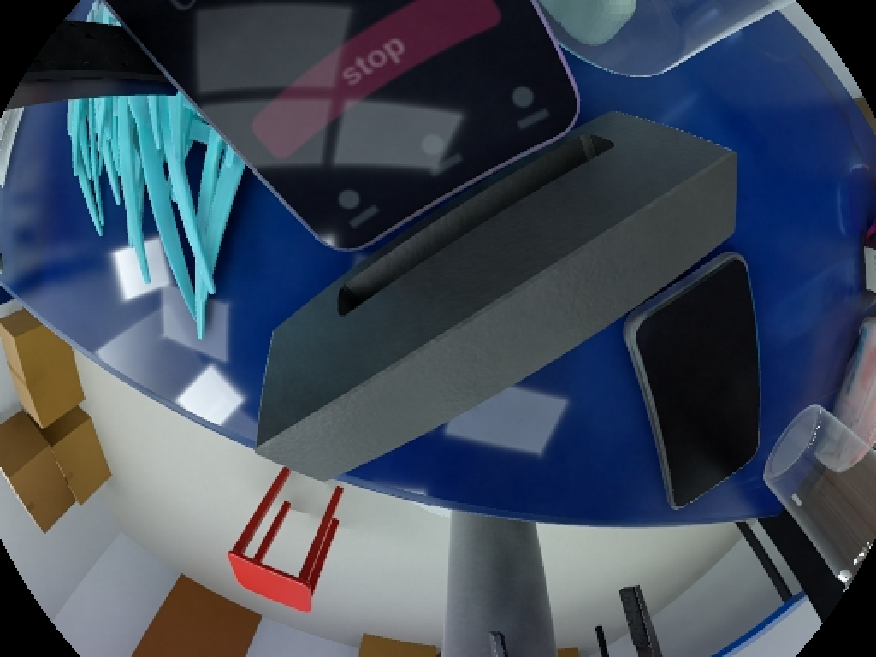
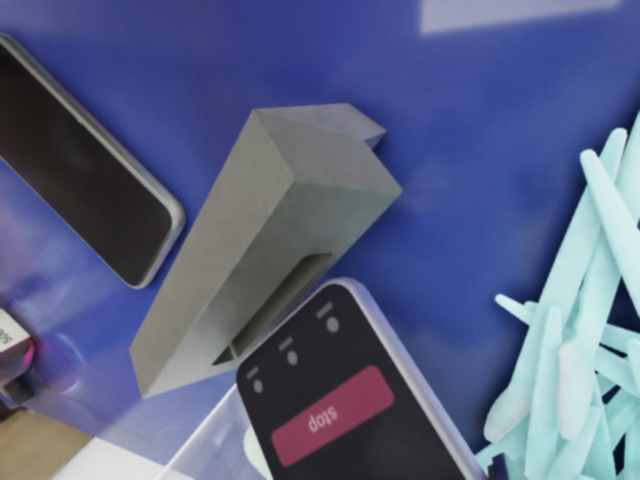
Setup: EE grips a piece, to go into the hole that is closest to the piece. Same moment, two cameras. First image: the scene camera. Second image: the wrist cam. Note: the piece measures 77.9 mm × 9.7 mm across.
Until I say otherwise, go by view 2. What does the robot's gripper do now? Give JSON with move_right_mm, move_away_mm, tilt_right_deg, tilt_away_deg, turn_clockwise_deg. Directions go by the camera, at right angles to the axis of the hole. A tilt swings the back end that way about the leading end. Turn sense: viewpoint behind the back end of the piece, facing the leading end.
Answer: {"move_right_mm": -6.3, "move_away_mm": -7.5, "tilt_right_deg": -1, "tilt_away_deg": 0, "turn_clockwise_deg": -8}
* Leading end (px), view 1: (460, 186)
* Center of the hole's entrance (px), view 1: (471, 212)
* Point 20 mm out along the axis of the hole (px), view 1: (429, 144)
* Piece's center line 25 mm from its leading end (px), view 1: (407, 106)
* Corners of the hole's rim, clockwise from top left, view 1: (337, 289), (586, 132), (619, 143), (337, 320)
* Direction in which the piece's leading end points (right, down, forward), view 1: [0.51, 0.57, 0.64]
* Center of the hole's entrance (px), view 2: (264, 317)
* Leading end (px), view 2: (284, 322)
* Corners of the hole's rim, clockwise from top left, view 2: (305, 254), (335, 252), (237, 358), (209, 367)
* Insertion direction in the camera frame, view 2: [-0.46, -0.78, 0.43]
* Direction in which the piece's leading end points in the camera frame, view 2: [-0.48, -0.77, 0.43]
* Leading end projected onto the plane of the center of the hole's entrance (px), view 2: (281, 315)
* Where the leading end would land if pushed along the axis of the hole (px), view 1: (466, 196)
